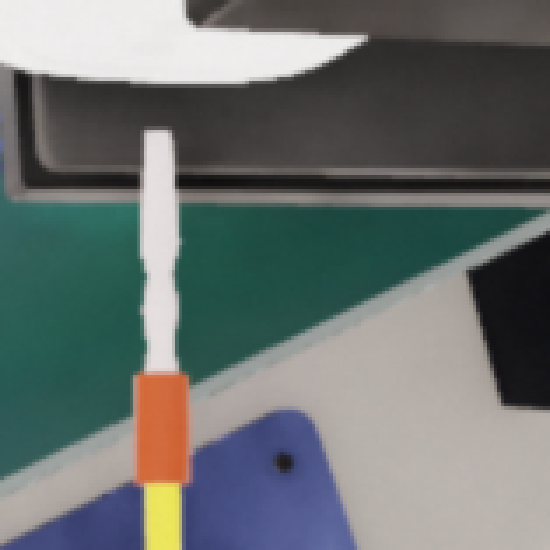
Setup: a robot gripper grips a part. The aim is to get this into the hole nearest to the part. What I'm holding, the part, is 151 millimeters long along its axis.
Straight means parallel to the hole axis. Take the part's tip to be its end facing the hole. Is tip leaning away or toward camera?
away
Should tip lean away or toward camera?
toward
